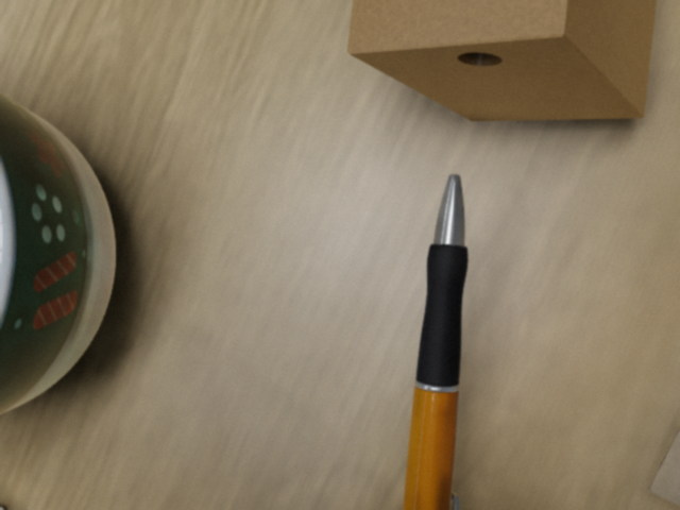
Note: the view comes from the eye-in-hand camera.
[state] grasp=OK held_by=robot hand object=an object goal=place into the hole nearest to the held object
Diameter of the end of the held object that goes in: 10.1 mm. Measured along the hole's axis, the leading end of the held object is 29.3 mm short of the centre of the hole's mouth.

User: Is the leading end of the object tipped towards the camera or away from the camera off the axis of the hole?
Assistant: Towards

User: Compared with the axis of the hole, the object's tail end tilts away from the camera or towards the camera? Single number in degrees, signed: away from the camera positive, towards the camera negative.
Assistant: 4.3

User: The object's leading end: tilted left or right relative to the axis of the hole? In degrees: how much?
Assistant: Left, 1.4°

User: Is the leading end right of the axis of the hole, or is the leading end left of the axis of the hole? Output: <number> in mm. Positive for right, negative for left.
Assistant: -3.0
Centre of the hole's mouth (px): (479, 59)
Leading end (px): (454, 174)
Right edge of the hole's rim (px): (502, 60)
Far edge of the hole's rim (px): (478, 65)
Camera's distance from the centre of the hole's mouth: 19.7 cm
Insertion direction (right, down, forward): [0.11, -0.99, 0.02]
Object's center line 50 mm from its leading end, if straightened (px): (432, 376)
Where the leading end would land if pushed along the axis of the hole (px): (467, 57)
